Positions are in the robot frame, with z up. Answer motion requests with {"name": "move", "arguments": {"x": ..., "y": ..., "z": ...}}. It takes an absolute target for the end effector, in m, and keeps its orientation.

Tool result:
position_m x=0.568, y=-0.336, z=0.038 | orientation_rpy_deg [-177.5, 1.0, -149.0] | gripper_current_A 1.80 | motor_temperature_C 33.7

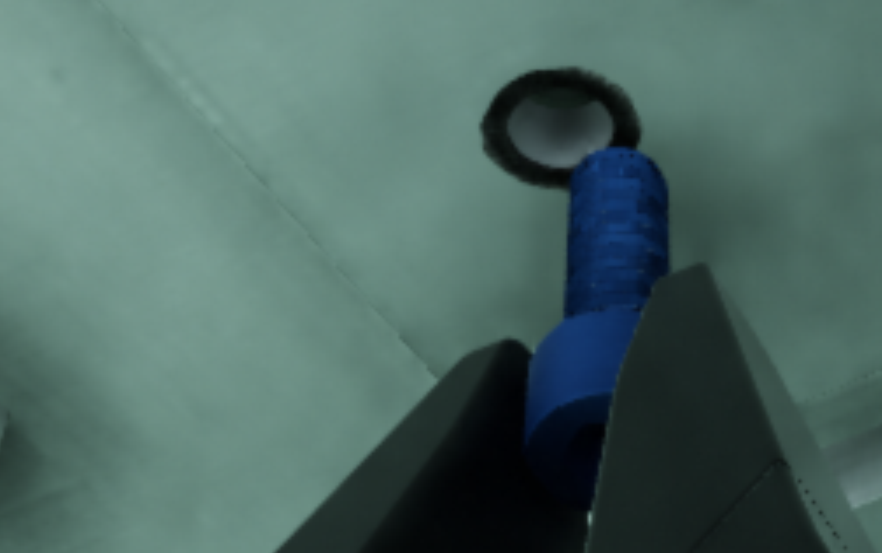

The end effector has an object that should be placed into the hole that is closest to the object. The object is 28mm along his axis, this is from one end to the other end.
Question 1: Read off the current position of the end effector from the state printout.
x=0.568, y=-0.336, z=0.038
